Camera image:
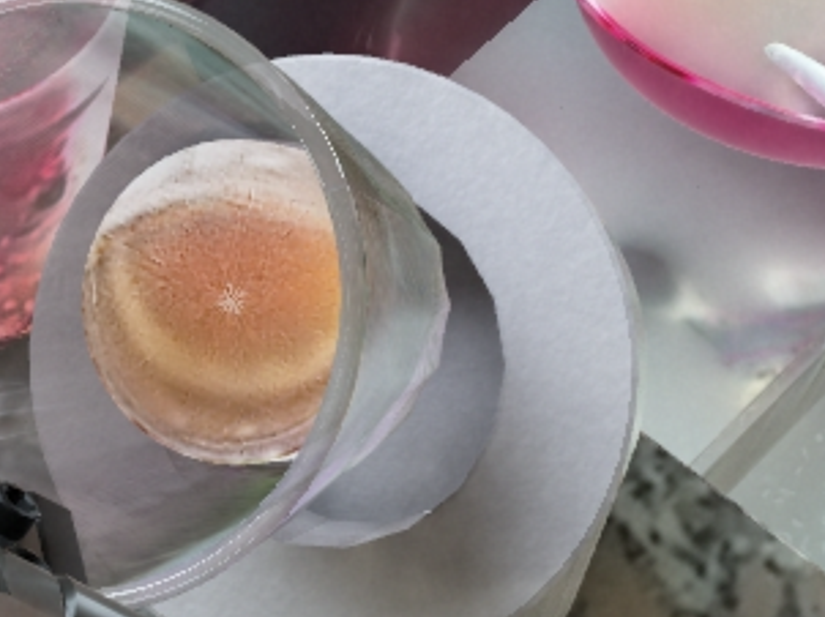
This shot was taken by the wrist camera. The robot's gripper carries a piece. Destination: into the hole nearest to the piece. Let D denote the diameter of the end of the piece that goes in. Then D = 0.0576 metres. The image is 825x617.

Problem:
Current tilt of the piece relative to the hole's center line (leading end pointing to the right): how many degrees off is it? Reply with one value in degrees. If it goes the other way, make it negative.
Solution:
2

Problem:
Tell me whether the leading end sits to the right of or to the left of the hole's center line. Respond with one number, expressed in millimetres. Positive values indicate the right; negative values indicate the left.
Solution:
-1.6

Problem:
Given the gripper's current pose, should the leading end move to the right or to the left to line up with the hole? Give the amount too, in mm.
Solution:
right, 1.6 mm

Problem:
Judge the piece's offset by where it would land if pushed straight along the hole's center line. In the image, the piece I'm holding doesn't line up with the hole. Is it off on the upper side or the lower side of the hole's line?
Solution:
upper

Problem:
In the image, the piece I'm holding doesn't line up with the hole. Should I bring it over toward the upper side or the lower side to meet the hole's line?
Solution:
lower

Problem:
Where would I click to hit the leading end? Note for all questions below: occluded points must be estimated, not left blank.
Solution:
[288, 302]

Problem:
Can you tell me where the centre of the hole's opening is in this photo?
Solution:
[316, 358]

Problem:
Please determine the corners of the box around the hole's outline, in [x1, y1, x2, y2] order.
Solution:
[141, 176, 502, 546]

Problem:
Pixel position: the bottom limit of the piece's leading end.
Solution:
[290, 468]

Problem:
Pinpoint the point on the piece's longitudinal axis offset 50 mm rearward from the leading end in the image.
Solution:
[184, 298]

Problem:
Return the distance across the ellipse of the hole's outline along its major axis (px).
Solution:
374 px

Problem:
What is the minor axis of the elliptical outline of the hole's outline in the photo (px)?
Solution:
359 px

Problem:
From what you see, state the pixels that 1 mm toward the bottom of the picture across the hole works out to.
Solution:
6.3

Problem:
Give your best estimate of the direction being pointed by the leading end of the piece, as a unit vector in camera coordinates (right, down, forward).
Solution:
[0.34, 0.11, 0.93]

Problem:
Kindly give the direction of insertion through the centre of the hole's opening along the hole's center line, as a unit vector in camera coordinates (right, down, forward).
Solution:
[0.30, 0.13, 0.94]

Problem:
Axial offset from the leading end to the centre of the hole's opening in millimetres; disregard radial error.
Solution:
Hard to tell when looking along the axis: probably 3 to 32 mm. A look from the side would help.

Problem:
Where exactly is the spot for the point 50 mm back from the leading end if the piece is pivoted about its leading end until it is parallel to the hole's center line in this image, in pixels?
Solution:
[200, 293]

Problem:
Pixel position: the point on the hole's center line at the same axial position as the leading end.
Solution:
[299, 359]

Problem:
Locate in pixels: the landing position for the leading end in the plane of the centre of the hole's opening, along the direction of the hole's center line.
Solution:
[305, 304]
